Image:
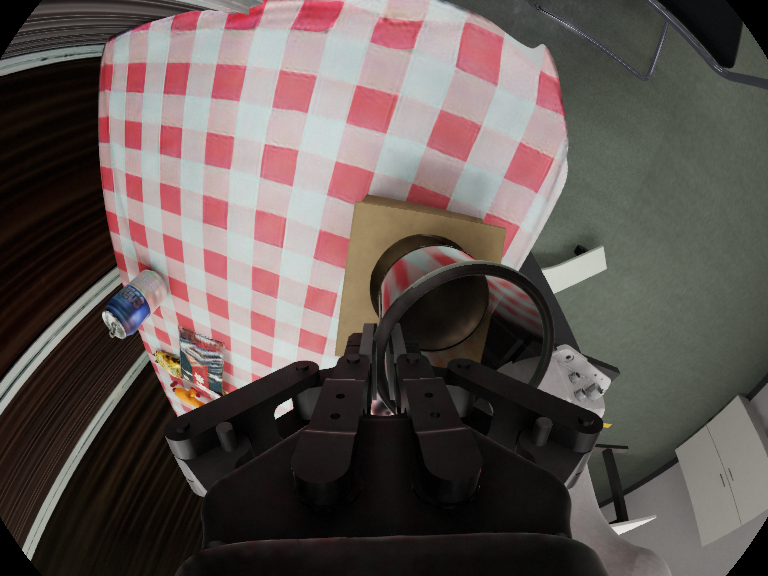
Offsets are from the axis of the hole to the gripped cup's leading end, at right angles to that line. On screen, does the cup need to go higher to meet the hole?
Yes
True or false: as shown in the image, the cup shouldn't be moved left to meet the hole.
False
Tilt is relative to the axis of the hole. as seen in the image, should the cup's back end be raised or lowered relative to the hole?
it should be raised.
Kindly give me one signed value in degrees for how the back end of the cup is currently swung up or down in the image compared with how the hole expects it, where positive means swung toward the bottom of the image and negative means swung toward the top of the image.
+7°
